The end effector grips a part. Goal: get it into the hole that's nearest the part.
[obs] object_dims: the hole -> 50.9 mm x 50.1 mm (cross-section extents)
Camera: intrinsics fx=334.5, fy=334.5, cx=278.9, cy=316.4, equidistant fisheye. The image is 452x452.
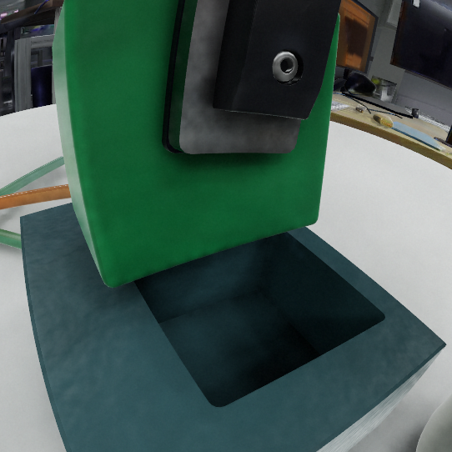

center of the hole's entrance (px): (252, 284)
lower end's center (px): (180, 213)
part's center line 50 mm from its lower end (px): (174, 11)
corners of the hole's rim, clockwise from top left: (119, 256), (272, 220), (388, 317), (214, 411)
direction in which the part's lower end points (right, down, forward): [-0.06, 0.76, 0.65]
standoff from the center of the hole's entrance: 10.3 mm
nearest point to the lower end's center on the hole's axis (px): (259, 249)

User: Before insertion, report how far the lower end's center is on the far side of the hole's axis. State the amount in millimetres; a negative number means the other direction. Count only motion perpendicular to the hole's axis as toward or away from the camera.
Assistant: 13.2

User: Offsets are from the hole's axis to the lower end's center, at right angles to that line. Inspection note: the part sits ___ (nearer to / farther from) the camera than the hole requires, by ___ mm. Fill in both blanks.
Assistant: Farther from, 13.2 mm

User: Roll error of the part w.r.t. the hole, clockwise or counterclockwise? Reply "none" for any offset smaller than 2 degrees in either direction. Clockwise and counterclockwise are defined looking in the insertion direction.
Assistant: none

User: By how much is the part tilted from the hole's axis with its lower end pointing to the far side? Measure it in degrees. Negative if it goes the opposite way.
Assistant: -4

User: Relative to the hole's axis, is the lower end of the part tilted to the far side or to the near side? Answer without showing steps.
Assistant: near side

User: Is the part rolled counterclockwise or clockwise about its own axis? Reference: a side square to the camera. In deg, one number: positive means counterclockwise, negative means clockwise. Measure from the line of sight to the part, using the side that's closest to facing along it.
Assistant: 21

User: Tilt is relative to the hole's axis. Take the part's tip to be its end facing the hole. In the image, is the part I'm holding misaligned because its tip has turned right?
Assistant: Yes

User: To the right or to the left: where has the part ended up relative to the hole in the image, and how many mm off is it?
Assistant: To the left, 19.7 mm

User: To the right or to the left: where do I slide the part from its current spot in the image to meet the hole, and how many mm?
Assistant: To the right, 19.7 mm
